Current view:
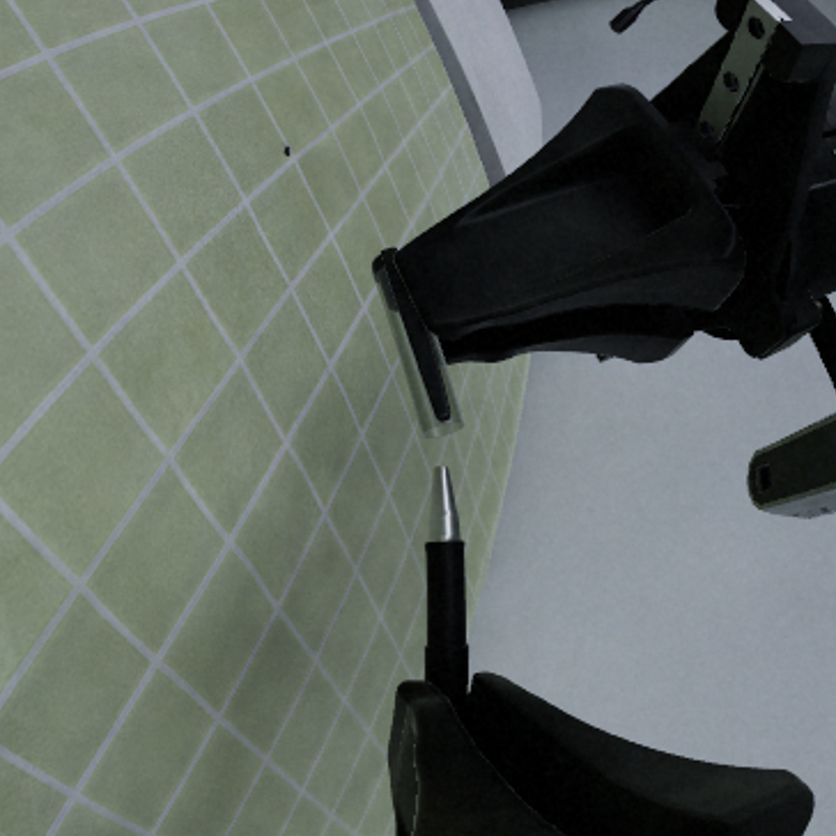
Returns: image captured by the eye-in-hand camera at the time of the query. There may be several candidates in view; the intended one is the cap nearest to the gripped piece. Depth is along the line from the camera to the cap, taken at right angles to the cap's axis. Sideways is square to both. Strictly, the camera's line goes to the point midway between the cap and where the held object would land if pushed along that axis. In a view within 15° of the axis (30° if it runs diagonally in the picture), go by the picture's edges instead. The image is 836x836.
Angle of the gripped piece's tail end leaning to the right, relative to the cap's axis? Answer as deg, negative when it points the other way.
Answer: -11

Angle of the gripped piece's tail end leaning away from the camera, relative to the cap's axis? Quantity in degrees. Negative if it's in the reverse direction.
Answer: 3

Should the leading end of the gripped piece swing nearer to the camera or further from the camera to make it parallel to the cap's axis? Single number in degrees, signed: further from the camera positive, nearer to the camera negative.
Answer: 3
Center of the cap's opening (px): (443, 430)
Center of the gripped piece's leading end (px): (440, 467)
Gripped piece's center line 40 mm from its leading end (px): (446, 661)
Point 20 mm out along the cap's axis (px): (467, 522)
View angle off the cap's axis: 76 deg

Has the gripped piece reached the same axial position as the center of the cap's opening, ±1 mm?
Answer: No
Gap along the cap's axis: 7.8 mm
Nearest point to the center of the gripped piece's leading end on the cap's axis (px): (452, 465)
